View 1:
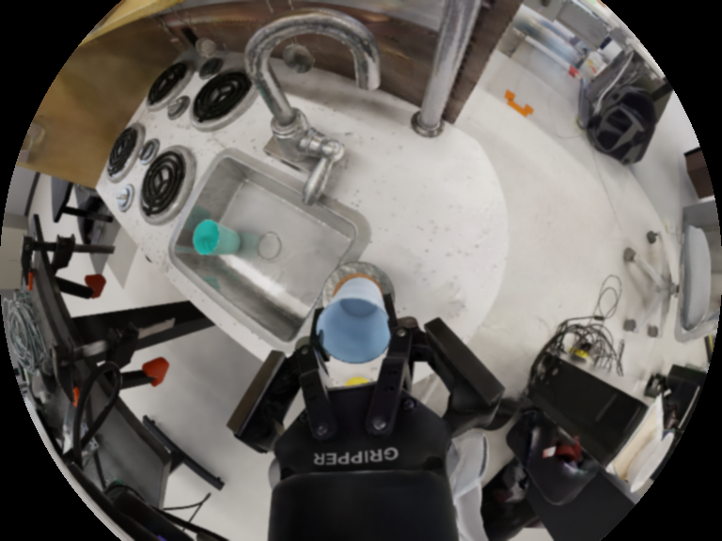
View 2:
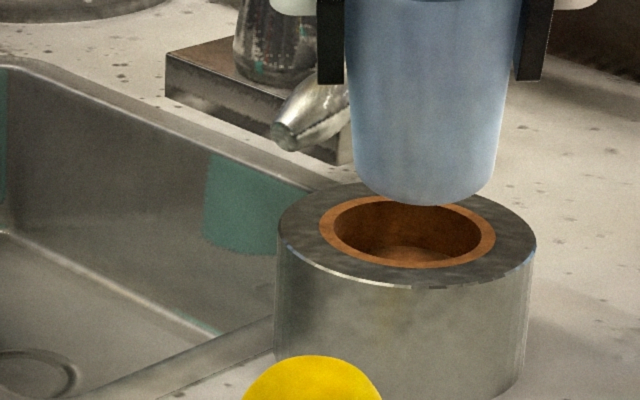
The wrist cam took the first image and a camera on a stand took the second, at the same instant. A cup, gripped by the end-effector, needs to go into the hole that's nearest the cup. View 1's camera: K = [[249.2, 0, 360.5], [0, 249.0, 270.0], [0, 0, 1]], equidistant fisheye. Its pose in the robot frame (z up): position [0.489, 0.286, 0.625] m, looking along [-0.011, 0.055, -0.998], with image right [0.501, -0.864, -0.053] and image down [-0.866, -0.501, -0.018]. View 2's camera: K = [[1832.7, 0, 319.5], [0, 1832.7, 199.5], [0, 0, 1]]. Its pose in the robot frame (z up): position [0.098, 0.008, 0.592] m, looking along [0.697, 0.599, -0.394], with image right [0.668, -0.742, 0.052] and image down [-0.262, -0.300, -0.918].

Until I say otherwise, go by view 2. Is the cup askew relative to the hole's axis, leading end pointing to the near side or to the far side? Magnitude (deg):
far side, 14 degrees
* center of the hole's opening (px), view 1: (357, 298)
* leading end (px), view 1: (359, 297)
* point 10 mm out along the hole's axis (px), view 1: (357, 299)
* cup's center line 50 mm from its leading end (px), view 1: (355, 321)
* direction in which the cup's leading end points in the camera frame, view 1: [0.05, -0.23, 0.97]
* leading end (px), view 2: (423, 165)
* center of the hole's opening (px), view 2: (407, 230)
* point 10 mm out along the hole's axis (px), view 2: (409, 196)
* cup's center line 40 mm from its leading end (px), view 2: (429, 39)
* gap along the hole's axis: 18.6 mm
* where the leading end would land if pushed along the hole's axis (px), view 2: (418, 228)
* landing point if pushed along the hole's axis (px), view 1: (360, 295)
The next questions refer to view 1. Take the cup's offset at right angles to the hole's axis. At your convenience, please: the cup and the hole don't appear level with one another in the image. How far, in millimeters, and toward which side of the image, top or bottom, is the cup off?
Toward the top, 2.4 mm
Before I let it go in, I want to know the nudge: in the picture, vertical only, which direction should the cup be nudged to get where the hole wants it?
Down
